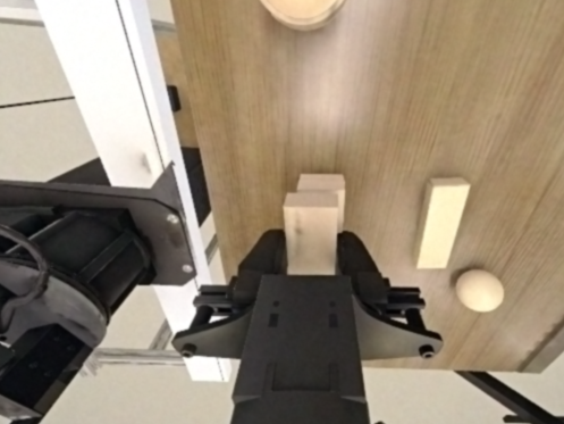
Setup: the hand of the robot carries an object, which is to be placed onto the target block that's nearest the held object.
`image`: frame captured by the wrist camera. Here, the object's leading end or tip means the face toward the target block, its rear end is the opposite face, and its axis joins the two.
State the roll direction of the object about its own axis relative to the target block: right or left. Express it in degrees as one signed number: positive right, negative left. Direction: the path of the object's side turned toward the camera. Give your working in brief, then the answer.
Across its leading end, its midline runs from (289, 236) to (335, 237)
Matched to the target block, that would run from (289, 237) to (335, 237)
So it's rolled about 1° right
Final answer: 1
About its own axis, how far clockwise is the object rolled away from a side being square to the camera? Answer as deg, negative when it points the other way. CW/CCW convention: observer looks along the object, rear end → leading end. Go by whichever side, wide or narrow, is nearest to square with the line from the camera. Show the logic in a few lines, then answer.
Across its leading end, its midline runs from (289, 236) to (335, 237)
Square to the camera, that would run from (289, 235) to (335, 238)
So it's rolled about 2° counterclockwise
Final answer: -2
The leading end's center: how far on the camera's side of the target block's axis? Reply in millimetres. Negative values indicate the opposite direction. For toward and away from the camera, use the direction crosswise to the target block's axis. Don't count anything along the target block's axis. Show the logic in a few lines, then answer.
Leading end at (312, 237), target block at (320, 230)
Gap along the axis ≈ 15.6 mm
Pushed straight on, it lands at (312, 223)
Its miss has a component of 7.4 px towards the camera
Scale that way ≈ 1.23 px/mm
Offset = 7.4 / 1.23 = 6.0 mm
Final answer: 6.0
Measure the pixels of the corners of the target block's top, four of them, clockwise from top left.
(296, 189), (345, 189), (341, 264), (300, 264)
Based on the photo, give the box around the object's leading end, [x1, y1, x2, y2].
[286, 192, 338, 273]
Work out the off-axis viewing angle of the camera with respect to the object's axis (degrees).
37
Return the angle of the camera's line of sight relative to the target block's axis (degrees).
35
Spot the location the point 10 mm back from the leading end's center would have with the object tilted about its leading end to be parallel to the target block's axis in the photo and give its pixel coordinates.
(311, 247)
